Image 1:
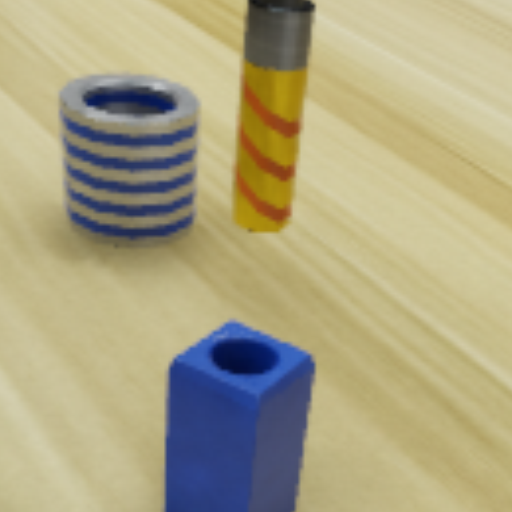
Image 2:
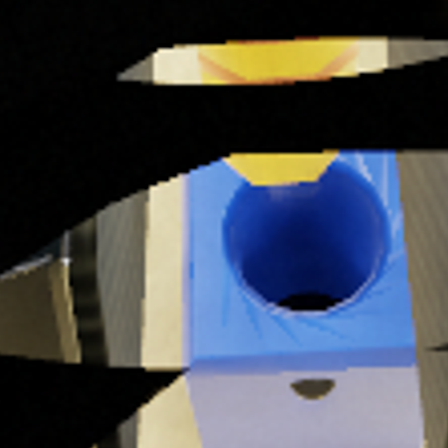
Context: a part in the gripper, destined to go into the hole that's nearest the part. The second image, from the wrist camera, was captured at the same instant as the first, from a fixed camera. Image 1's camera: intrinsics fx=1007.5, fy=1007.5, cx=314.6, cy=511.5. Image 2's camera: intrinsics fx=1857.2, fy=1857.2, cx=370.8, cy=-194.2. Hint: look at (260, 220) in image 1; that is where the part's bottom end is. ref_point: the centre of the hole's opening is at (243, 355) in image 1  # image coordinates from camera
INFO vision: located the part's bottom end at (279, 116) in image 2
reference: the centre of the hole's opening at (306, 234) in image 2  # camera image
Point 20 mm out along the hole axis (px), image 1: (250, 273)
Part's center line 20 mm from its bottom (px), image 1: (269, 121)
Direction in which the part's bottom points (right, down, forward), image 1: [-0.13, 0.74, 0.66]
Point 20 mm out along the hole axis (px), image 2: (304, 162)
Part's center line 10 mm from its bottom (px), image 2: (277, 66)
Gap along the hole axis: 31 mm
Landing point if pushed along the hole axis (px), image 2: (286, 236)
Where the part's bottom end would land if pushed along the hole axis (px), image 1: (248, 351)
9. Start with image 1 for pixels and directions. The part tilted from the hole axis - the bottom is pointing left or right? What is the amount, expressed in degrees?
0 deg
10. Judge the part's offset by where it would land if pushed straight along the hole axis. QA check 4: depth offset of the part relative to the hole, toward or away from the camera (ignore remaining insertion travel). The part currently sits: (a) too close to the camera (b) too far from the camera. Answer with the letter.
b
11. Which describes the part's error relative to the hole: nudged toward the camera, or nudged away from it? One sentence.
It's nudged away from the camera.
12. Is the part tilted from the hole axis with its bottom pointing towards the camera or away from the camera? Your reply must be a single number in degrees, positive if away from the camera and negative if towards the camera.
1
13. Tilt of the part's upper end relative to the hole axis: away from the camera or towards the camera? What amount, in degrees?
1 deg towards
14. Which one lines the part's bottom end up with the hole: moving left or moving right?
Left
